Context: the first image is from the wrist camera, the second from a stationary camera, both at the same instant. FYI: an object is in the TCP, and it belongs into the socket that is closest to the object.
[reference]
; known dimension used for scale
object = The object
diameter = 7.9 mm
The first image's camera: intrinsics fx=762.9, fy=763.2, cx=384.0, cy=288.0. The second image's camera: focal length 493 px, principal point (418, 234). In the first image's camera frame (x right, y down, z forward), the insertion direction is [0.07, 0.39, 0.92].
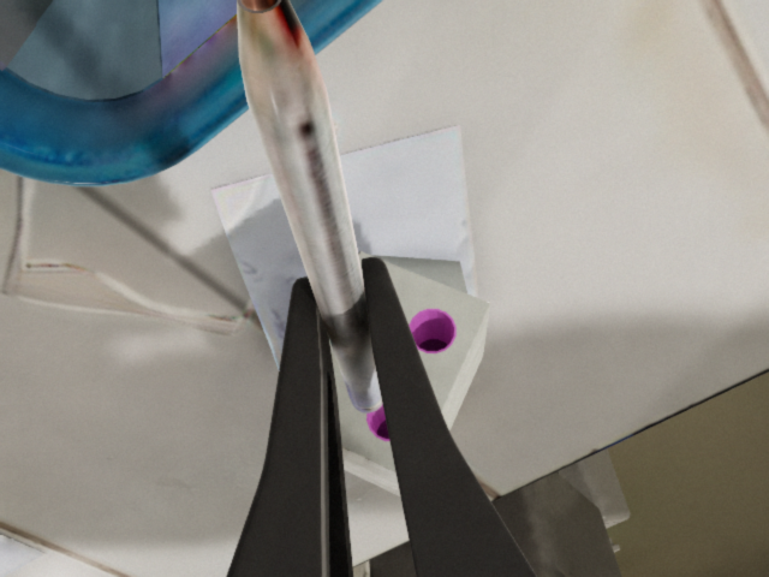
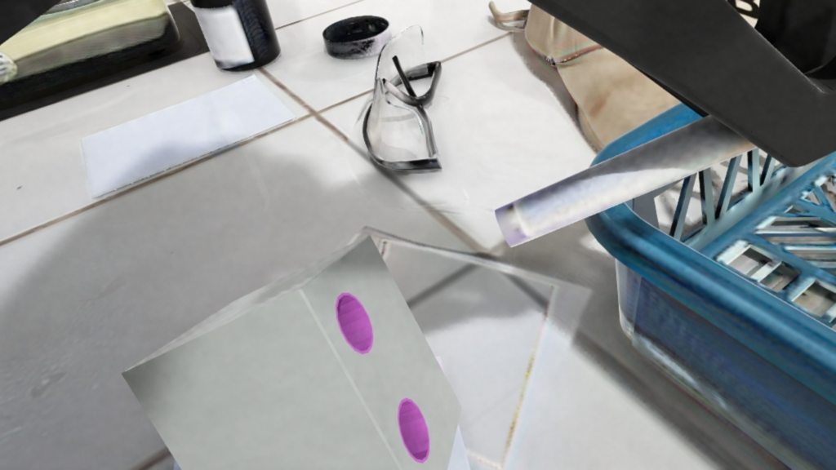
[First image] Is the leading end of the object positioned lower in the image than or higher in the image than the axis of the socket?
lower
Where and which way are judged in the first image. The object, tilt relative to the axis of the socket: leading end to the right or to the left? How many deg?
left, 1°
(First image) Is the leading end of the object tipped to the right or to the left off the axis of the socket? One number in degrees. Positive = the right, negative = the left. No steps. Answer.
-1
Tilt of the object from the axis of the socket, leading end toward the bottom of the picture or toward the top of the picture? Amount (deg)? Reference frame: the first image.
down, 1°
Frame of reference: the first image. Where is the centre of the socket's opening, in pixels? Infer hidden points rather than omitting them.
(391, 416)
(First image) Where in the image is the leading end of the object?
(367, 396)
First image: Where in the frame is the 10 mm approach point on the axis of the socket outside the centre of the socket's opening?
(389, 407)
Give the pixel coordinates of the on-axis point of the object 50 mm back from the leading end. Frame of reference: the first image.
(344, 312)
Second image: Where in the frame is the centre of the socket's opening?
(355, 322)
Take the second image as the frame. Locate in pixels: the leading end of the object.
(503, 228)
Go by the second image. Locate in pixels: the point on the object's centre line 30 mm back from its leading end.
(665, 159)
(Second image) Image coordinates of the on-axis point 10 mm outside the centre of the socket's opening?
(395, 305)
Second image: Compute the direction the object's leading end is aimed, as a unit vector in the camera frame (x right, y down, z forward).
[-0.87, 0.39, 0.31]
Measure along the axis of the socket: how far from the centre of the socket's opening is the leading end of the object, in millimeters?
36.8 mm
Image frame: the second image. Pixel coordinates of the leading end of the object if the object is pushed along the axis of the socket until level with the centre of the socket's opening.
(345, 299)
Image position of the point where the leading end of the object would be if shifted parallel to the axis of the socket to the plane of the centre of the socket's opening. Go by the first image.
(380, 432)
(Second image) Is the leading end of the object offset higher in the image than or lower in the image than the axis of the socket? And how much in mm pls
higher, 5.3 mm
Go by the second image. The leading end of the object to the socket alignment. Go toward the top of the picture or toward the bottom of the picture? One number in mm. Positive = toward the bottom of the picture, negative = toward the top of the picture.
5.3
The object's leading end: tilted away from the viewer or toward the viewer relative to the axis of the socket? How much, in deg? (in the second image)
0°
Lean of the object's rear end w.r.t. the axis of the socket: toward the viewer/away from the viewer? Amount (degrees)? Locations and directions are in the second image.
0°
